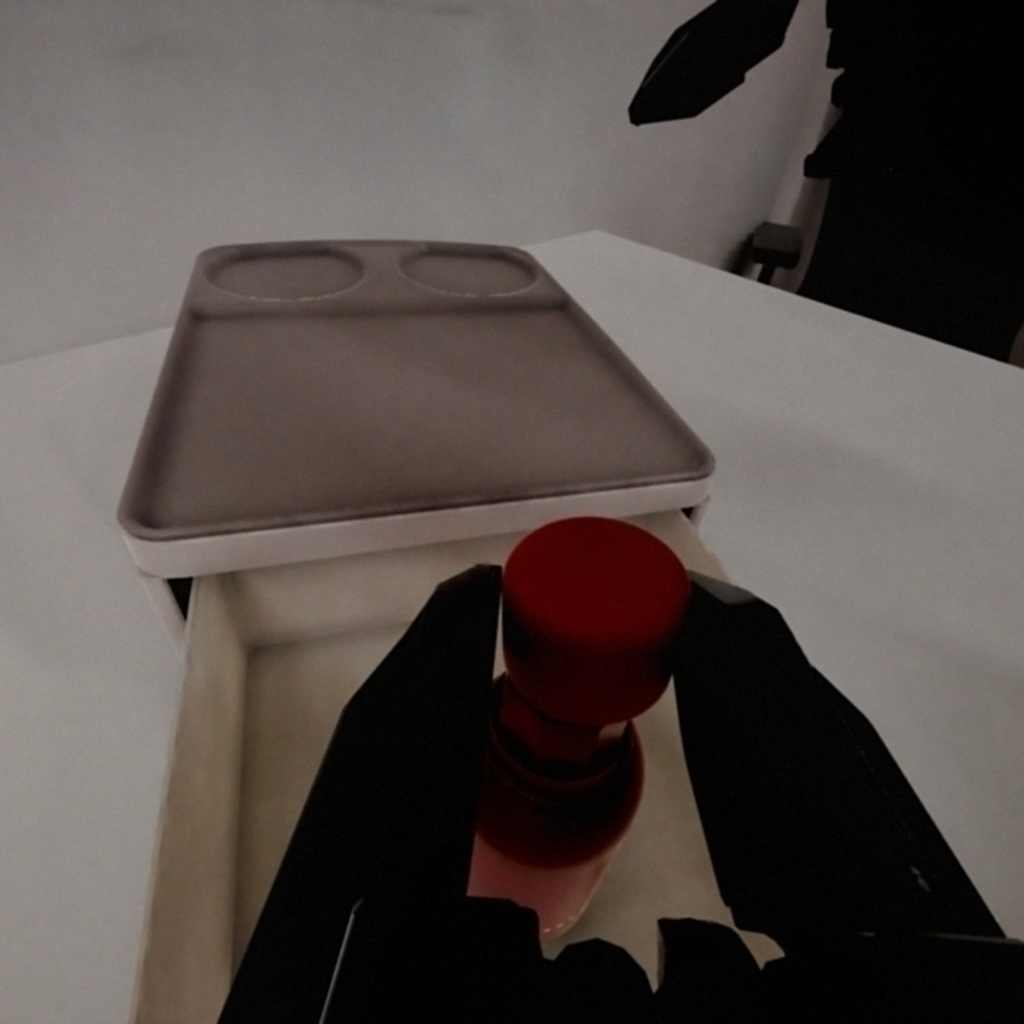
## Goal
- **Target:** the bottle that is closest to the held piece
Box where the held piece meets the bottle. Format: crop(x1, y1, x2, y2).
crop(440, 510, 700, 770)
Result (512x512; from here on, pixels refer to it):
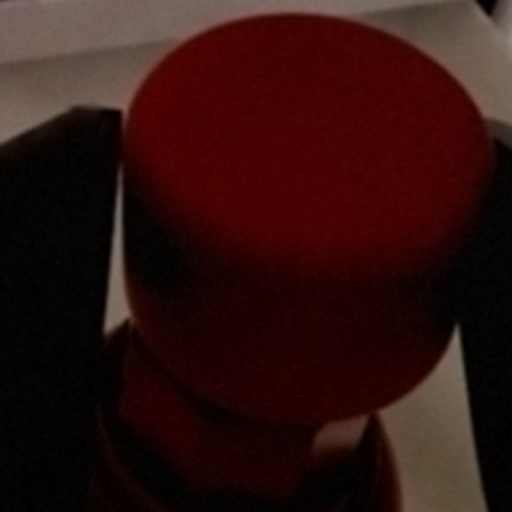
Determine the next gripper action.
Tilt the held piece's tail end 5.1° right, pivoting on its lower end. Move the held piece 2 mm left and 2 mm to the near side. Then guide it straight on.
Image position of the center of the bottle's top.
(261, 306)
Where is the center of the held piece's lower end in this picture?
(288, 274)
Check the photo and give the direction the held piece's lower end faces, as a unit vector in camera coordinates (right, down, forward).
[0.00, 0.77, 0.64]
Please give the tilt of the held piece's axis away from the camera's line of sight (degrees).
37.2°
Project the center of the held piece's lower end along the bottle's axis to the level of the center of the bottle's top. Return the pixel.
(282, 295)
